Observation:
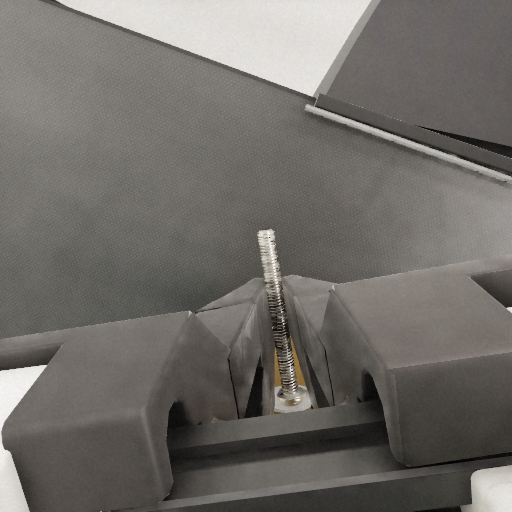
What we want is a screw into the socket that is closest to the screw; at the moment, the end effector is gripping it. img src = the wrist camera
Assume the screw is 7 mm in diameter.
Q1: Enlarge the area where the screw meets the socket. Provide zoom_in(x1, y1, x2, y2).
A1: zoom_in(180, 270, 380, 470)
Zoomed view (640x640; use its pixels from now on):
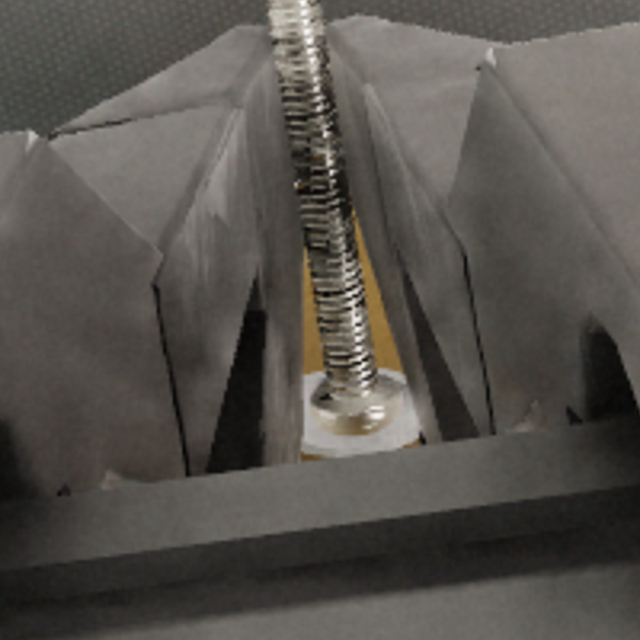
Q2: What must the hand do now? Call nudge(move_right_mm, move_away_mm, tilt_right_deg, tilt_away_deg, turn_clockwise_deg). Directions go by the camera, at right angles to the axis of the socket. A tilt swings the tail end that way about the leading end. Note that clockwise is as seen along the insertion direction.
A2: nudge(-0.6, 5.6, 4, -5, 0)
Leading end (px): (359, 425)
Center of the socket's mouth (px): (349, 409)
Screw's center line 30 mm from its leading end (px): (299, 40)
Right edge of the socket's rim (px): (423, 405)
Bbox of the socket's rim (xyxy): [277, 373, 423, 448]
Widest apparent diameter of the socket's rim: 146 px
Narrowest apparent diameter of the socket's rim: 74 px
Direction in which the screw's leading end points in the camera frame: [0.16, 0.98, 0.15]
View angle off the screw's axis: 65°
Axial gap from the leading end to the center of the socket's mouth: 2 mm
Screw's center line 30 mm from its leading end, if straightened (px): (330, 45)
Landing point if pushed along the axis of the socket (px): (361, 446)
